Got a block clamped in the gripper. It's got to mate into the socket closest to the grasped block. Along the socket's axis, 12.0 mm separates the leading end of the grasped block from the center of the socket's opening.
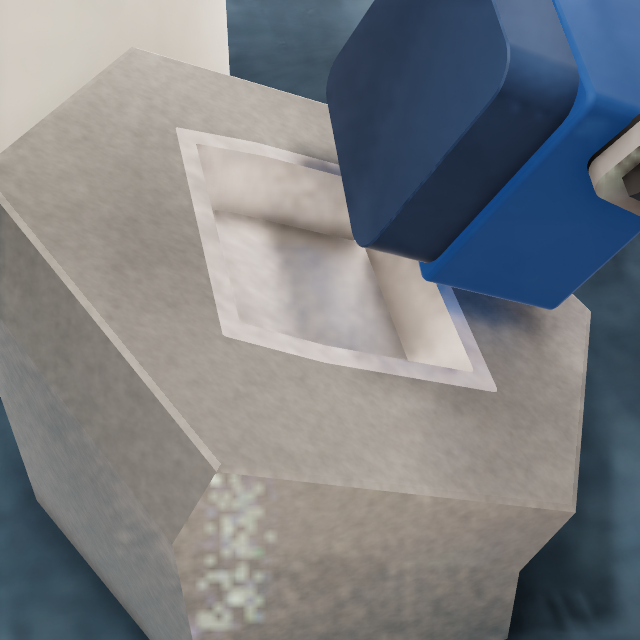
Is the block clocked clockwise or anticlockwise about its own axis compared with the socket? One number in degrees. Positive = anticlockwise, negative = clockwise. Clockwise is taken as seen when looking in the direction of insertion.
0
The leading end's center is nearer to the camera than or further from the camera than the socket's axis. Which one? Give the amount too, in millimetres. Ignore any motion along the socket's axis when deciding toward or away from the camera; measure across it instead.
Further, 31.1 mm
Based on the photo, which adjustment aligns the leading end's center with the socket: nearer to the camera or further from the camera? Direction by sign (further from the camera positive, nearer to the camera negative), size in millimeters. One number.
-31.1
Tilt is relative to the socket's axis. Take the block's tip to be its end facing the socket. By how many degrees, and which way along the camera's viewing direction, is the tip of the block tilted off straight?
9° away from the camera
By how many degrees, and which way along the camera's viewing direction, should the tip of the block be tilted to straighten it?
9° toward the camera
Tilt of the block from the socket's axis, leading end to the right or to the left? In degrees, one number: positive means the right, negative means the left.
-6
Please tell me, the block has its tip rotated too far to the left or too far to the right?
Too far to the left.
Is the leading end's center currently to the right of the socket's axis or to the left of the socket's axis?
Right
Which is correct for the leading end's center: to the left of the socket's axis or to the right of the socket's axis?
Right
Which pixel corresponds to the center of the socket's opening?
[329, 250]
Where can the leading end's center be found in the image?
[432, 191]
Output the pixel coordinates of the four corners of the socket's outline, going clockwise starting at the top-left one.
[194, 137], [394, 190], [474, 372], [241, 330]
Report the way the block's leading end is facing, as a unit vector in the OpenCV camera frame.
[-0.47, 0.55, 0.69]
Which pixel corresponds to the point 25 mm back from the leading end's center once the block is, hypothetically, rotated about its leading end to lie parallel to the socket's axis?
[483, 112]
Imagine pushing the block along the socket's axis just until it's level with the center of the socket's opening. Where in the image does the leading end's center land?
[410, 227]
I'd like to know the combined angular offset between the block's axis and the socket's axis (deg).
11 degrees
